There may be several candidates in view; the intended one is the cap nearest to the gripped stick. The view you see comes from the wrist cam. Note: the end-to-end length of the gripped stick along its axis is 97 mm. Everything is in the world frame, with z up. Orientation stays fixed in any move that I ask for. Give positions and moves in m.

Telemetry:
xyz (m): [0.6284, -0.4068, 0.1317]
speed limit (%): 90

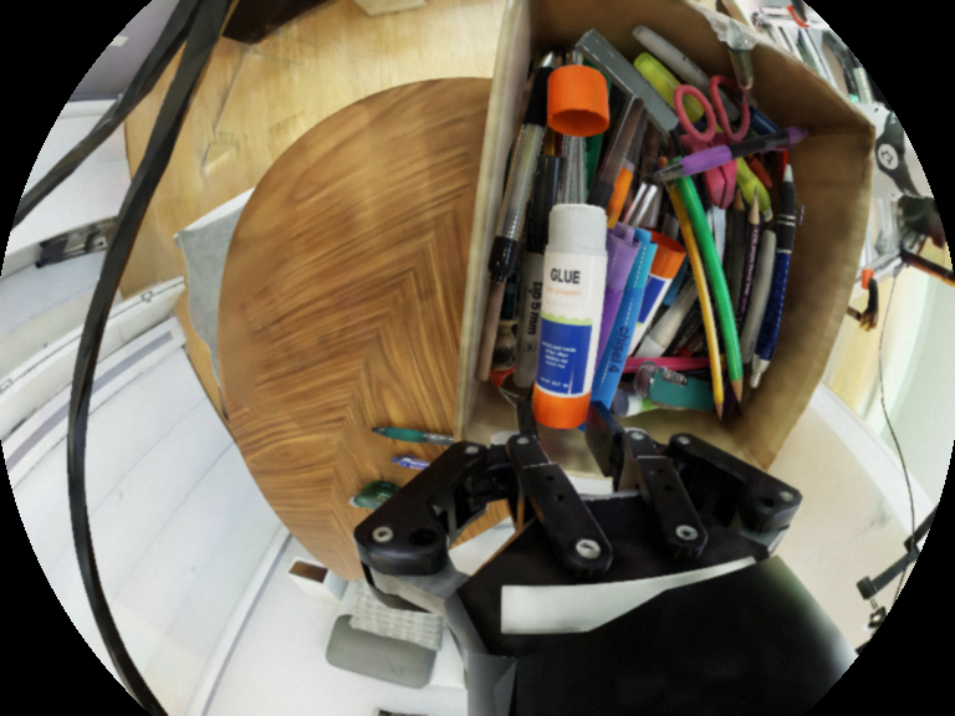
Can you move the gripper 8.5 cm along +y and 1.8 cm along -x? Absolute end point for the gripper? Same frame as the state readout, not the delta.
[0.6104, -0.3218, 0.1317]
